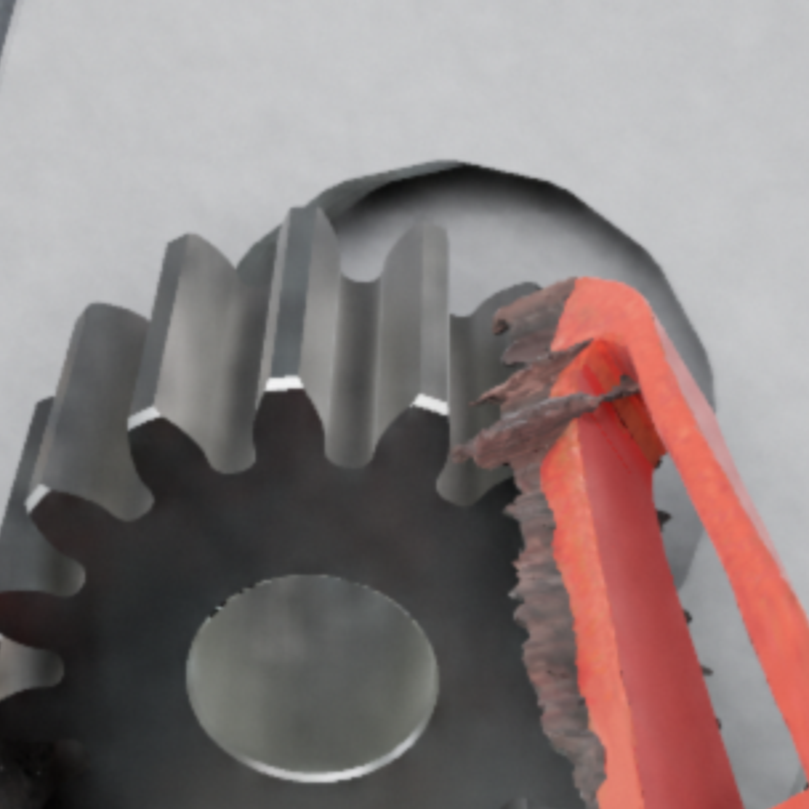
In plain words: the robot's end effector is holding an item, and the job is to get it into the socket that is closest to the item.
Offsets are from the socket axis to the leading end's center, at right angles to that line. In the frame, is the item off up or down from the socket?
up
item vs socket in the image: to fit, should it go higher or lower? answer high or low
low
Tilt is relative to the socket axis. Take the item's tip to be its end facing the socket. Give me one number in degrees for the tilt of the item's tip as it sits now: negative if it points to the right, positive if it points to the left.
+13°
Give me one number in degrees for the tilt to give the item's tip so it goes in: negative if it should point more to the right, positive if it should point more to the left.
-13°
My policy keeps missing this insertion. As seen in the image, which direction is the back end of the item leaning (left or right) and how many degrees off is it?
Right, 13 degrees
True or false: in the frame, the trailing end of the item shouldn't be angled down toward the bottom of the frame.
True
